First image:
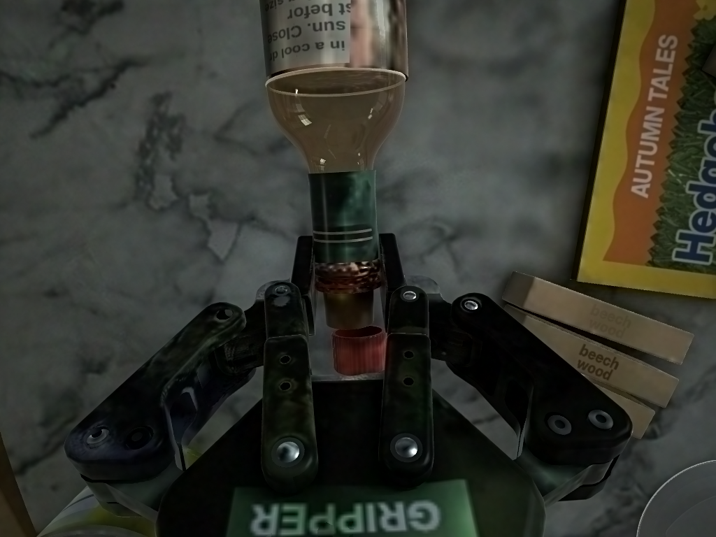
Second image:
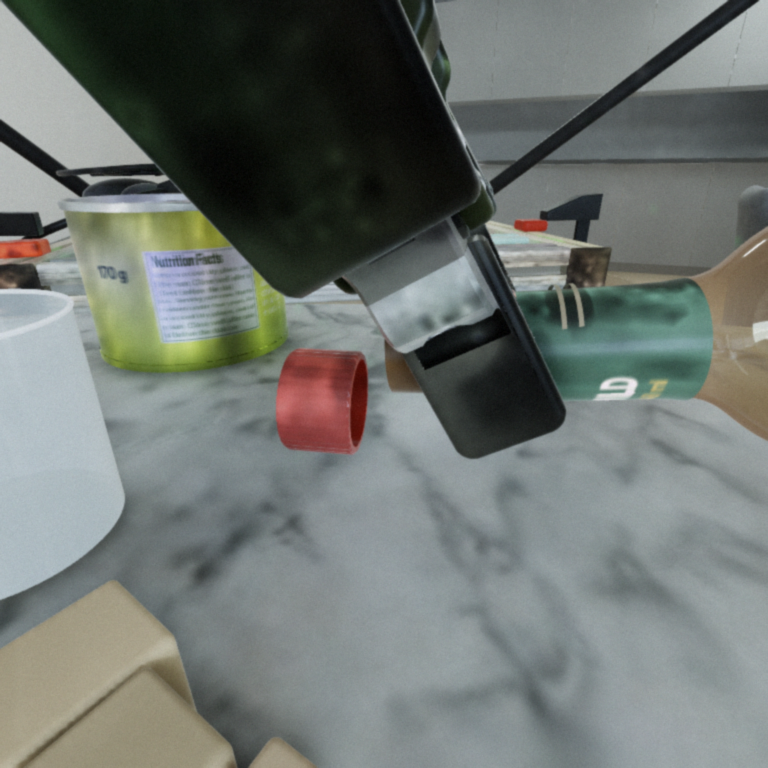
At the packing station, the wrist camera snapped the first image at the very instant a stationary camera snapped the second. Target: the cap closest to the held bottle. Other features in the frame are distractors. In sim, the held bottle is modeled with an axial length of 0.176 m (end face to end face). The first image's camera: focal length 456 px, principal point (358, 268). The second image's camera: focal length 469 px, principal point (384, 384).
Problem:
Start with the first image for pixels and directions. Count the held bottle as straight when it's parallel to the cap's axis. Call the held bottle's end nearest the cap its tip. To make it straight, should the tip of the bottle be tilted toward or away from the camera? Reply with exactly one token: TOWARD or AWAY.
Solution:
TOWARD

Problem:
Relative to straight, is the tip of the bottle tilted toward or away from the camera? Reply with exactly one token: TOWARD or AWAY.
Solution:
AWAY

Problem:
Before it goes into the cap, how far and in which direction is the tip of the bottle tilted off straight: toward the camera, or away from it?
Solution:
5.6° away from the camera

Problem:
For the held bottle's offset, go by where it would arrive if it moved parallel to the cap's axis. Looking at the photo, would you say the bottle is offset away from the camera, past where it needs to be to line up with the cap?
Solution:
No

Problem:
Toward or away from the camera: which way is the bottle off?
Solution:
Toward the camera

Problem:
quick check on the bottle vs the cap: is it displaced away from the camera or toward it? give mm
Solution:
toward the camera, 12.0 mm

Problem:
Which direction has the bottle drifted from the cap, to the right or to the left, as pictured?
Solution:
It has drifted to the left.
